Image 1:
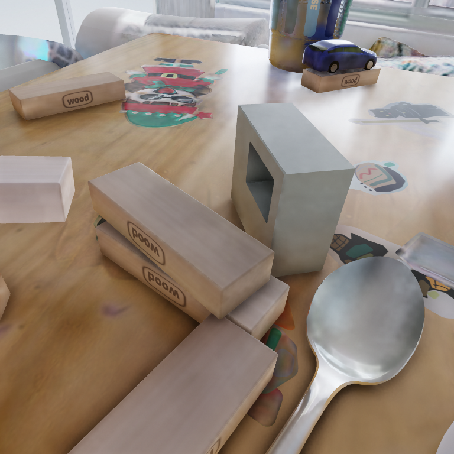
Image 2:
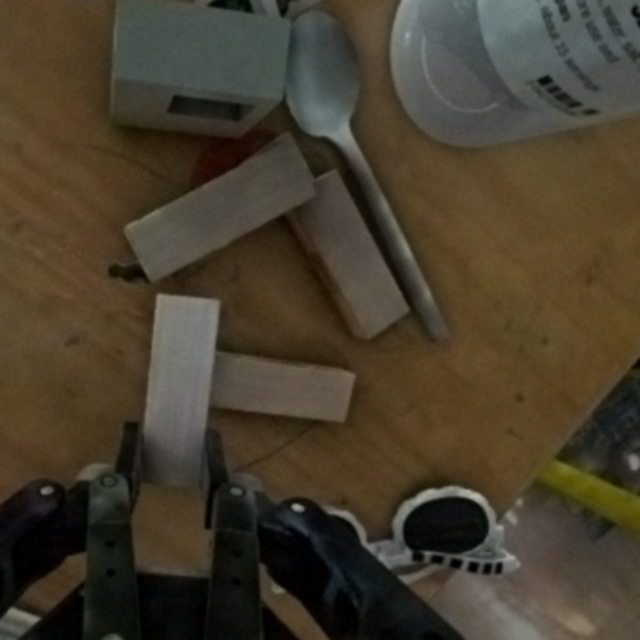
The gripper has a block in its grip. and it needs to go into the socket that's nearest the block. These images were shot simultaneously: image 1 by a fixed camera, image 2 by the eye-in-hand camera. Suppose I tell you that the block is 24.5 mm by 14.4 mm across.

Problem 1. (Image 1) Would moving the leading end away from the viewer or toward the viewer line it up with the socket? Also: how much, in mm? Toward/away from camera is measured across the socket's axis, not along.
toward, 0.8 mm
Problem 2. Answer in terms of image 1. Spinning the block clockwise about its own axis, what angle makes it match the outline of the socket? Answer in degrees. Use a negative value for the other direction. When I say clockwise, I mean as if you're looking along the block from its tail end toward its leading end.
+9
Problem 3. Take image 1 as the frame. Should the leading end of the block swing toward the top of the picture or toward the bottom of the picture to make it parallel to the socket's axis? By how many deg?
up, 4°
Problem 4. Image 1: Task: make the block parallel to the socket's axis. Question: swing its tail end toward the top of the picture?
no
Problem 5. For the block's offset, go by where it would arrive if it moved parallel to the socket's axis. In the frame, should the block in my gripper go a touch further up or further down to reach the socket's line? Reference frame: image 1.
down
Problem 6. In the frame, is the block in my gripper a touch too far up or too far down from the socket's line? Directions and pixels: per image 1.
up
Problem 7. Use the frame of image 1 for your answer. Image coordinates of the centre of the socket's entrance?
[258, 181]
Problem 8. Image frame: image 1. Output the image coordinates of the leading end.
[68, 187]
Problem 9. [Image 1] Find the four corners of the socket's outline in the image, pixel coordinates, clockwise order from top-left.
[249, 140], [274, 180], [267, 224], [245, 181]
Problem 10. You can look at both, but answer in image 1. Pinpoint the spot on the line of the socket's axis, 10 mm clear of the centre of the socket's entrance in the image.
[233, 183]
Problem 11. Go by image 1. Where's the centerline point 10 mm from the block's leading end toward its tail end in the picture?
[37, 187]
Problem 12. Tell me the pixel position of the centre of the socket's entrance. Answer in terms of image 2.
[209, 109]
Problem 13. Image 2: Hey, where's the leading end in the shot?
[188, 297]
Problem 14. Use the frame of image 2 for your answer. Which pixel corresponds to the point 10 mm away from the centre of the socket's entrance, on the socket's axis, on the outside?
[206, 138]
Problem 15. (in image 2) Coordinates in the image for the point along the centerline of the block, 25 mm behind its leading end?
[181, 359]
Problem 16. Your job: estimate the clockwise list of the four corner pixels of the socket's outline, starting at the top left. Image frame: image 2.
[174, 94], [256, 105], [239, 122], [165, 112]
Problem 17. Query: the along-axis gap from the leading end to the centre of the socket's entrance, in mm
69.7 mm
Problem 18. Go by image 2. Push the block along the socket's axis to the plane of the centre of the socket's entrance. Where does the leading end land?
[204, 106]
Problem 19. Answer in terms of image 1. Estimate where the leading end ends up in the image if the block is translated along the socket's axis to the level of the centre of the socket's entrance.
[256, 172]
